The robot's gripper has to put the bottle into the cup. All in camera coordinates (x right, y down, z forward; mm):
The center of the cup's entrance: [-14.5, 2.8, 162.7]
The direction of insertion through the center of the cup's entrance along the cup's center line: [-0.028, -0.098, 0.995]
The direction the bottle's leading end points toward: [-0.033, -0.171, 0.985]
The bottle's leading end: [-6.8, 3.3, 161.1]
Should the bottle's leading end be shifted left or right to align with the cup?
left
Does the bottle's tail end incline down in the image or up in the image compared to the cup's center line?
down
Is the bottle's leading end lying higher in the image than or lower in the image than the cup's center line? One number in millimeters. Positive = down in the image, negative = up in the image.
0
